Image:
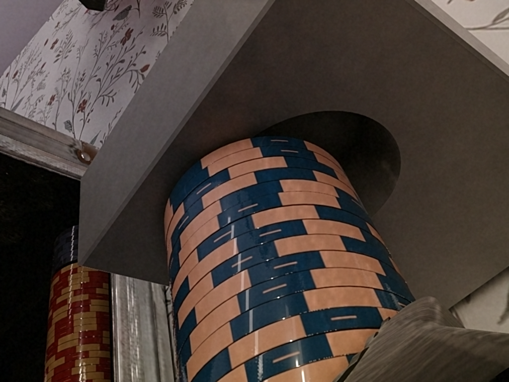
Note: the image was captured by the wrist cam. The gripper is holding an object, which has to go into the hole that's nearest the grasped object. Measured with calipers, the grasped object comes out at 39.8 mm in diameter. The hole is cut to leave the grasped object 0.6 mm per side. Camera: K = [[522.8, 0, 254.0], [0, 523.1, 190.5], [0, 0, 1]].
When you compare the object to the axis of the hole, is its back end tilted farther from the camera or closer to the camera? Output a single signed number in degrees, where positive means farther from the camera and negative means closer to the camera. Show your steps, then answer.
Leading end at (259, 216)
30 mm back along its center line: (295, 333)
If it were straight, that would be at (297, 345)
The difference has a component of 10.2 px closer to the camera
At about 2.85 px/mm, that's 10.2 / 2.85 = 3.6 mm
Its back end leans asin(3.6 / 30) = 7° that way, so its leading end points farther from the camera
Answer: -7

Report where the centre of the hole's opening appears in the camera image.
(308, 189)

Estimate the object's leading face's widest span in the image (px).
190 px

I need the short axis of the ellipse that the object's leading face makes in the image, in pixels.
141 px

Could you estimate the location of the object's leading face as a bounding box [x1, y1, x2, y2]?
[164, 136, 350, 282]

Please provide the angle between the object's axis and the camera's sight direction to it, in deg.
42°

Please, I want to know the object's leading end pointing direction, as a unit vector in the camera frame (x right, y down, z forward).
[-0.19, -0.61, 0.77]

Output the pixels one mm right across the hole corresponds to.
4.7

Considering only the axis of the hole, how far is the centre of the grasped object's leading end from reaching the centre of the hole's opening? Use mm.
3.3 mm

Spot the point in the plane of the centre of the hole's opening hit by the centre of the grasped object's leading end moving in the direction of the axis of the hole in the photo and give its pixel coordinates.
(256, 205)
